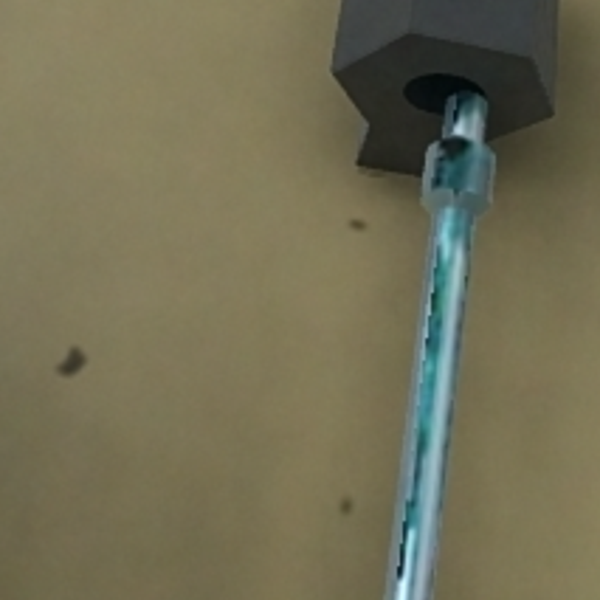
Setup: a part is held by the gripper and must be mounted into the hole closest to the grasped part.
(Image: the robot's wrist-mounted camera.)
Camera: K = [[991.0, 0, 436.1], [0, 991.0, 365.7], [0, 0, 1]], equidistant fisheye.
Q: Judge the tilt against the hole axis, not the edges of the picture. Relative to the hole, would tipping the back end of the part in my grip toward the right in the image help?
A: Yes

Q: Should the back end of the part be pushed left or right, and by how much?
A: Right, 1.6°

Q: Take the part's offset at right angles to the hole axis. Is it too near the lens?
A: Yes

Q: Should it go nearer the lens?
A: No

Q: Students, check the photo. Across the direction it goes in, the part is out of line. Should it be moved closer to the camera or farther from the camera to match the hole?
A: Farther

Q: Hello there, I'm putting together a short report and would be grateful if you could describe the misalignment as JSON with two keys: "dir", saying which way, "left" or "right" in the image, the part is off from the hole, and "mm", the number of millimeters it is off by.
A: {"dir": "right", "mm": 4}
